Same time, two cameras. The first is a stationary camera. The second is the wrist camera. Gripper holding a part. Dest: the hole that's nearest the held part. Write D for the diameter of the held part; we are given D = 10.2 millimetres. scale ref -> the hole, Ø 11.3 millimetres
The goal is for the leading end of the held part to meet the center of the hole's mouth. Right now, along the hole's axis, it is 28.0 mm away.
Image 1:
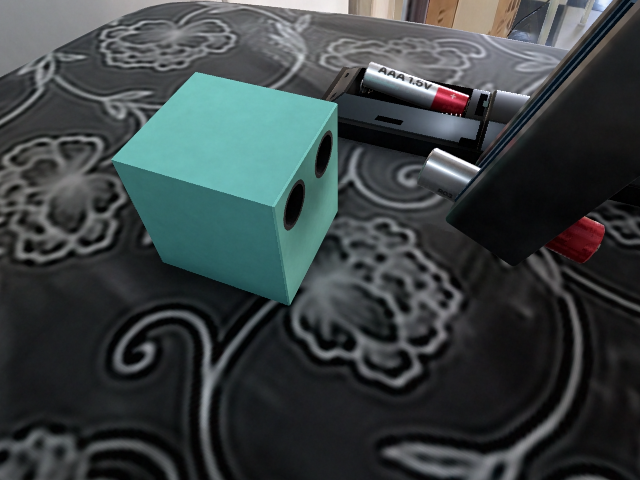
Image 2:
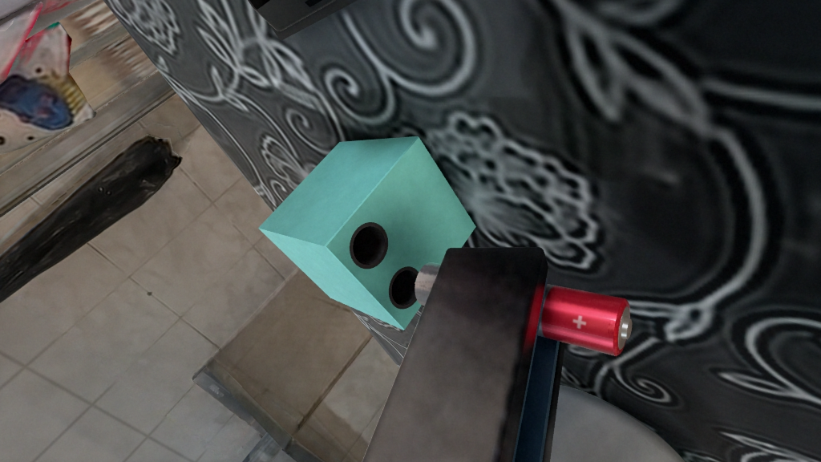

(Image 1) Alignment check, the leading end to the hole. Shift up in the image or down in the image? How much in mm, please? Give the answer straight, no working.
down, 3.6 mm
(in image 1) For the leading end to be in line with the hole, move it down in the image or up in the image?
down
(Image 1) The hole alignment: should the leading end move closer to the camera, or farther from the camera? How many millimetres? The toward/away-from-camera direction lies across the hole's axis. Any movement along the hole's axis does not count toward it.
farther, 4.8 mm
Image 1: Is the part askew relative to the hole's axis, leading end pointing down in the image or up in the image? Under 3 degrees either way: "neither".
up
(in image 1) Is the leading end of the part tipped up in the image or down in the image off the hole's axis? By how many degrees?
up, 11 degrees
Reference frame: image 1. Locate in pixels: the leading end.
x=424, y=165
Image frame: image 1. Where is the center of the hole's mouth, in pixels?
x=324, y=154
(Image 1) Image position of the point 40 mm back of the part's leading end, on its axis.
x=579, y=238
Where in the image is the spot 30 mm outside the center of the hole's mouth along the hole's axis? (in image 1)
x=429, y=181
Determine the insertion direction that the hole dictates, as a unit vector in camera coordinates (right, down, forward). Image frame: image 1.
[-0.93, -0.28, 0.25]
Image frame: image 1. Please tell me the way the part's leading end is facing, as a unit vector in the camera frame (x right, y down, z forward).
[-0.86, -0.47, 0.22]
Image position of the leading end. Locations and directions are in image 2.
x=425, y=283
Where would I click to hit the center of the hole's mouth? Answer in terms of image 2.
x=369, y=245
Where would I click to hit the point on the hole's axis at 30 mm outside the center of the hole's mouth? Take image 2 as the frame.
x=443, y=263
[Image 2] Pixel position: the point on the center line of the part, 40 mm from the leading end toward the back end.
x=604, y=323
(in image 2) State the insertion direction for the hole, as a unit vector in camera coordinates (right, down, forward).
[-0.65, -0.11, 0.75]
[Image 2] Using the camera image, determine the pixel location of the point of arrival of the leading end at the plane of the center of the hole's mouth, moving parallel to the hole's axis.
x=358, y=263
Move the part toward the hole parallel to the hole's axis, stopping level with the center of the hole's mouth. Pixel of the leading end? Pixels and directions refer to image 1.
x=322, y=140
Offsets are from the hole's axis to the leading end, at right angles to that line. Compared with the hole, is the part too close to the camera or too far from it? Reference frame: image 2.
Too close
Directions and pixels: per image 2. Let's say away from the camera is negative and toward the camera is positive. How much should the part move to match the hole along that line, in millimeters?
-1.9 mm
